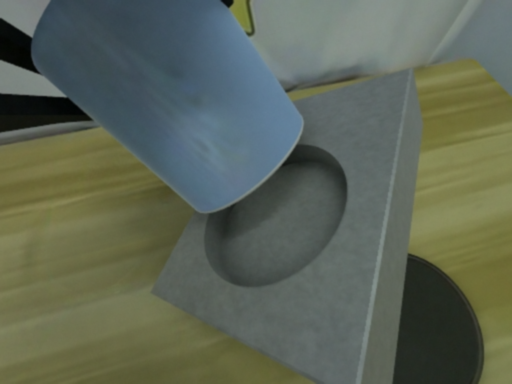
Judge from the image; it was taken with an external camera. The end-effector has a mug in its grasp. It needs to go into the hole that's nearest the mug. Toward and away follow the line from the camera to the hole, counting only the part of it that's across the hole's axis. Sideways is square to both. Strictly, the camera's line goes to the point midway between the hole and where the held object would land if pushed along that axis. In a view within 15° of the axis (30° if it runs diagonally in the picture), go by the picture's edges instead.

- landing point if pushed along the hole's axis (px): (252, 168)
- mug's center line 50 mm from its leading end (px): (182, 89)
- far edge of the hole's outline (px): (237, 172)
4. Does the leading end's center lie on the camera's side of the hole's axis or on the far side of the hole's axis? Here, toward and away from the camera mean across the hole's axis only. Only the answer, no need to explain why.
far side
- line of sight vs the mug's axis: 70 degrees
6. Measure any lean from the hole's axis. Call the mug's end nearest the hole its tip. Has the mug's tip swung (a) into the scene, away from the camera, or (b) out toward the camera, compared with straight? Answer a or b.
b
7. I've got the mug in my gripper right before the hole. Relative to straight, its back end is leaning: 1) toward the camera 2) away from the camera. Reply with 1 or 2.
2
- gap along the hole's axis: 8.3 mm
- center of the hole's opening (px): (265, 205)
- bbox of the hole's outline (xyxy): [204, 144, 347, 287]
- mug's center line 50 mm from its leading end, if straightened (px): (183, 91)
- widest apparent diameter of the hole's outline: 166 px
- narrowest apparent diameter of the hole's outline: 115 px
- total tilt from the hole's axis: 12 degrees
